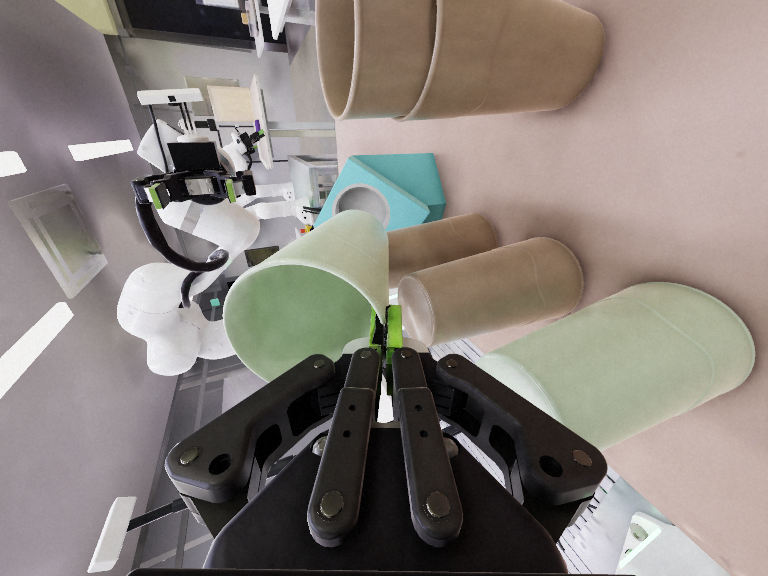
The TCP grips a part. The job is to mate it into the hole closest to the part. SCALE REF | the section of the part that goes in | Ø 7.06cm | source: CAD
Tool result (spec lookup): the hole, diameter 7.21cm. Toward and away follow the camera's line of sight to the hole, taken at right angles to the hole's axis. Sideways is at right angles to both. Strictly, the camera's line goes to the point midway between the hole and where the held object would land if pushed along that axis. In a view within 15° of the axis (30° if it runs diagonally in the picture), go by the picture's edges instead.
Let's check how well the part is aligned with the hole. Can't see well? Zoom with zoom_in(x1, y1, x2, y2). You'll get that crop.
zoom_in(250, 160, 480, 390)
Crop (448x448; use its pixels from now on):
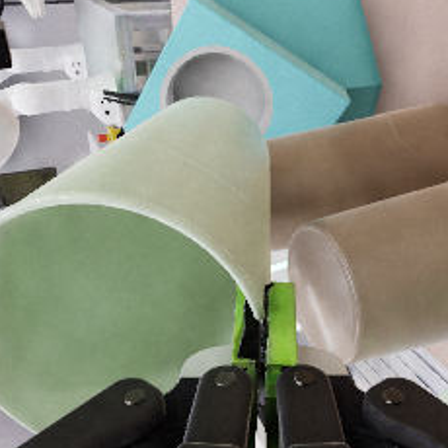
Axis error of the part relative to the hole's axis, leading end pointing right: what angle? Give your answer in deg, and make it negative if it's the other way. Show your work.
Leading end at [206, 159]
50 mm back along its center line: [188, 195]
If it were straight, that would be at [194, 198]
The difference has a component of 6.9 px left
At about 2.25 px/mm, that's 6.9 / 2.25 = 3.1 mm
Its back end leans asin(3.1 / 50) = 4° that way, so its leading end points right
=> 4
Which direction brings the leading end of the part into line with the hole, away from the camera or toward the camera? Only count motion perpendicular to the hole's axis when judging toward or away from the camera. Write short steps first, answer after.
Leading end at [206, 159], hole at [216, 105]
Gap along the axis ≈ 116.5 mm
Pushed straight in, it lands at [225, 102]
Its miss has a component of 5.5 px toward the camera
Scale that way ≈ 1.38 px/mm
Offset = 5.5 / 1.38 = 4.0 mm
=> Away
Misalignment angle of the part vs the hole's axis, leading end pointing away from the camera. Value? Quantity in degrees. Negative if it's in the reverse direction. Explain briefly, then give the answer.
If it were straight, the part would be seen about 21° from end-on
It's seen about 21° from end-on
Its back end leans 21 - 21 = 0°
=> 0
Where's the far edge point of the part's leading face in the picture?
[188, 212]
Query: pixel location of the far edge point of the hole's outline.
[201, 150]
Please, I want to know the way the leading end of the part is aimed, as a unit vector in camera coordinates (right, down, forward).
[0.08, -0.46, 0.88]
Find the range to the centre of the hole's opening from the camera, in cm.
40.9 cm
